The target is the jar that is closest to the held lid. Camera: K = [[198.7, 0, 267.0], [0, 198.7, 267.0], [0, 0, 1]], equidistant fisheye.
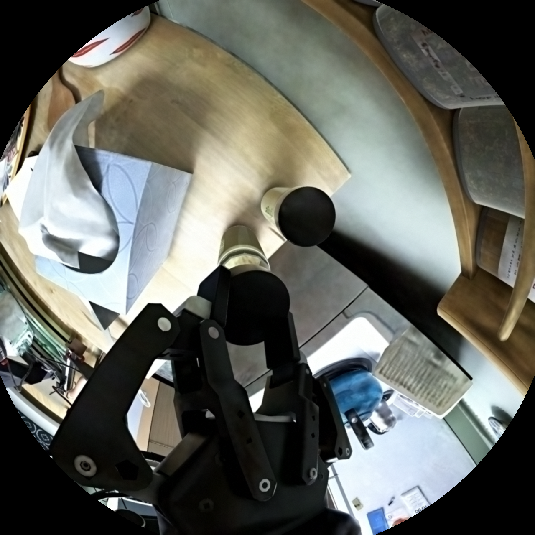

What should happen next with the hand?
Tilt the held lid's rear end 14° left and 5° away from the camera, pivoting on its leading end. Shift the held lid 1.7 mm right and 2.4 mm away from the camera. Then push it straight on.
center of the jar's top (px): (244, 279)
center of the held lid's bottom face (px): (246, 302)
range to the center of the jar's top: 16.1 cm
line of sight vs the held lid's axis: 31°
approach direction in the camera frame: [-0.18, -0.39, 0.91]
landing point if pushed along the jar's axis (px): (242, 276)
